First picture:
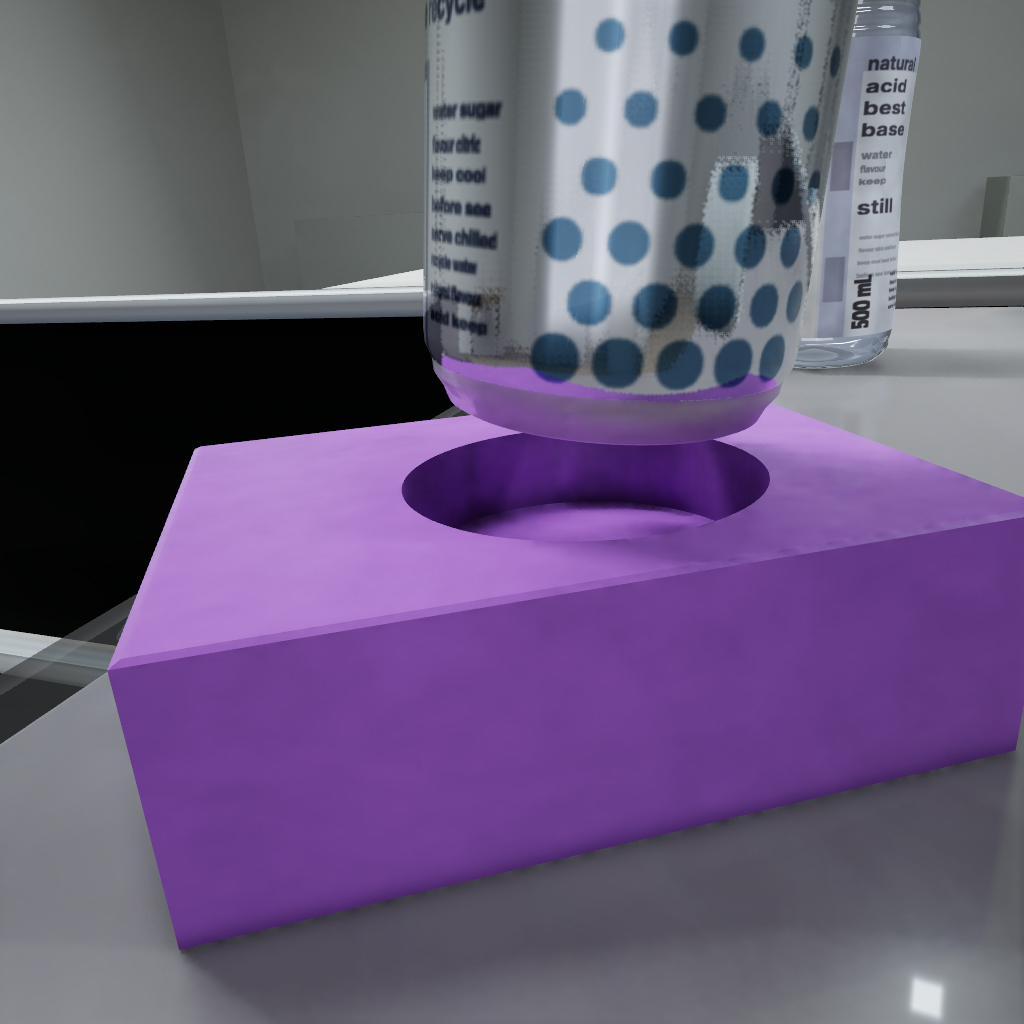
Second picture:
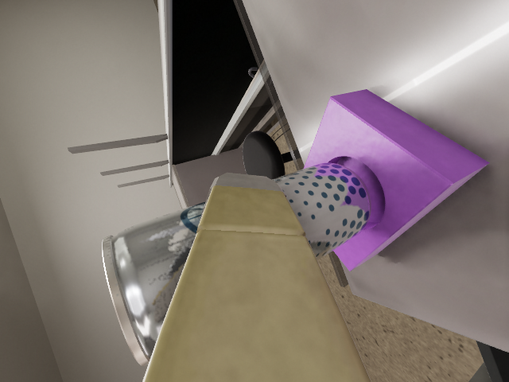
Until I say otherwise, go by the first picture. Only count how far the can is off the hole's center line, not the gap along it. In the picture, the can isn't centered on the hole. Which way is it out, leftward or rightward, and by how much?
Rightward, 3.2 mm

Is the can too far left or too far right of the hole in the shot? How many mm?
Right, 3.2 mm

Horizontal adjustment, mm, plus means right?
-3.2 mm

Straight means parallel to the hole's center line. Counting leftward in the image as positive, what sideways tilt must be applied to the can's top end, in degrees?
6°
